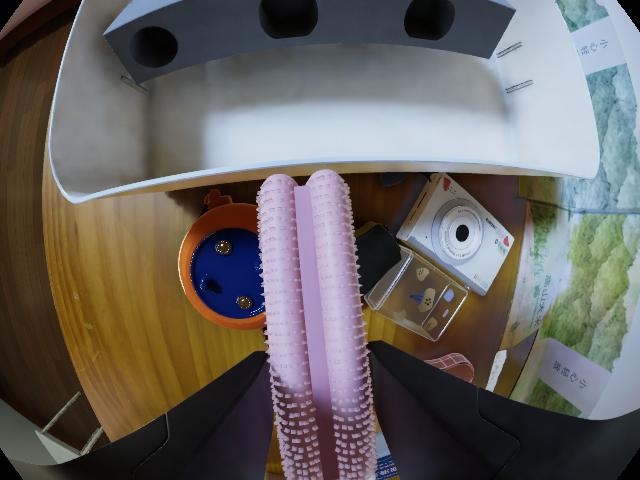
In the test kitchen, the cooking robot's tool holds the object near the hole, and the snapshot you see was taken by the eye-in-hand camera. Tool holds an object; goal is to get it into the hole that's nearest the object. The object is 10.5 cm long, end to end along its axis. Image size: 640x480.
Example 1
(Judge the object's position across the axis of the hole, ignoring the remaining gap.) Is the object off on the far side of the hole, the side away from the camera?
Yes
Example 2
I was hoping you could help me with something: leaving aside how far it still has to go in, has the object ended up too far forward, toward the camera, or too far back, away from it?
back
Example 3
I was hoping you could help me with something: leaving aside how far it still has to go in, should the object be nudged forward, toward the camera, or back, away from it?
forward
